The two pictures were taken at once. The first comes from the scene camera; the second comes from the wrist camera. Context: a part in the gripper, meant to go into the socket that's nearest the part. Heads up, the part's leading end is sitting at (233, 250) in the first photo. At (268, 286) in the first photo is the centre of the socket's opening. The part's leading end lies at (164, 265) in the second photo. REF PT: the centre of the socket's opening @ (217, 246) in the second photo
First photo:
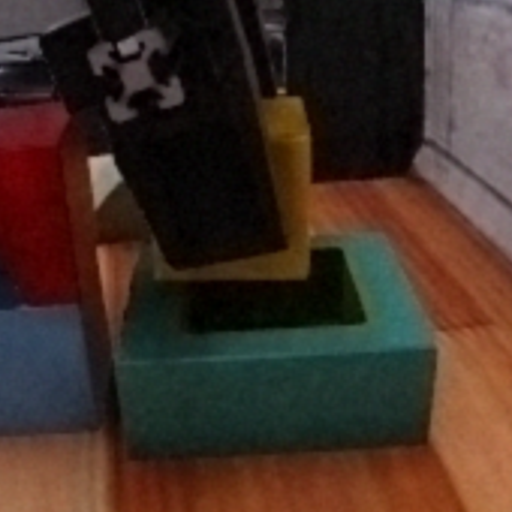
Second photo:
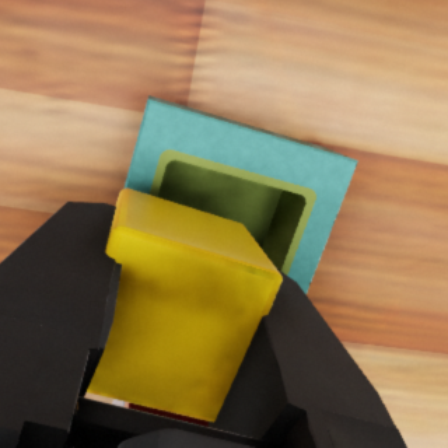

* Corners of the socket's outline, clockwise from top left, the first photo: (184, 255), (341, 247), (368, 324), (178, 334)
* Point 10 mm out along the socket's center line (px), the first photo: (266, 239)
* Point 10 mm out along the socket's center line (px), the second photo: (224, 263)
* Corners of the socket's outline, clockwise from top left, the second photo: (168, 157), (308, 196), (261, 325), (129, 294)
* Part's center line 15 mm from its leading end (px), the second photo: (168, 295)
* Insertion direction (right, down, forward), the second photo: [-0.07, -0.26, 0.96]
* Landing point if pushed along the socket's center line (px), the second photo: (164, 260)
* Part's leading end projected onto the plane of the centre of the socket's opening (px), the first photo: (234, 264)
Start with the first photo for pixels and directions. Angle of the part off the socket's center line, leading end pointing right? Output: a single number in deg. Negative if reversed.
-2
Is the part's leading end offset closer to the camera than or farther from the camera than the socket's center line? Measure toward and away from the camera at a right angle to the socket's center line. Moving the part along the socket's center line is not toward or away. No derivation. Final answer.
Farther
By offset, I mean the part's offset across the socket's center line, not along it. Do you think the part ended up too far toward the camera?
No
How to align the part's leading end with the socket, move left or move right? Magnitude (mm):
6.7 mm right
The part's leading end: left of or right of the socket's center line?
Left
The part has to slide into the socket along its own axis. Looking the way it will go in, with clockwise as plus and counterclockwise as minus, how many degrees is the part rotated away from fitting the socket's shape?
+3°
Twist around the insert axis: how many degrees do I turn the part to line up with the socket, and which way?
3°, counterclockwise
